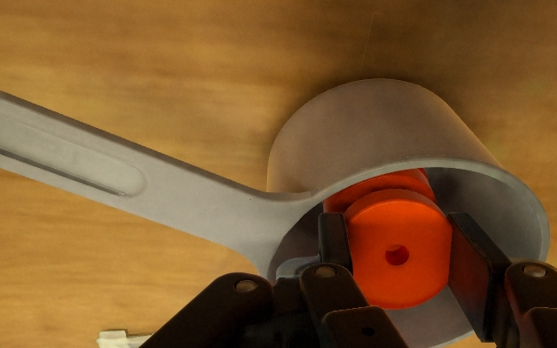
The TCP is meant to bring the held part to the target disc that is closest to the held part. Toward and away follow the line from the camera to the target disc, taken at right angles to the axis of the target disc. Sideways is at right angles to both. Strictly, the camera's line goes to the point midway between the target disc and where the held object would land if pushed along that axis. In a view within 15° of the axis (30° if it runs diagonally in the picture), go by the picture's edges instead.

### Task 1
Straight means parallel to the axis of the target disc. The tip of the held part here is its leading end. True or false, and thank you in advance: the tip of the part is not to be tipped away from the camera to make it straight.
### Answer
True
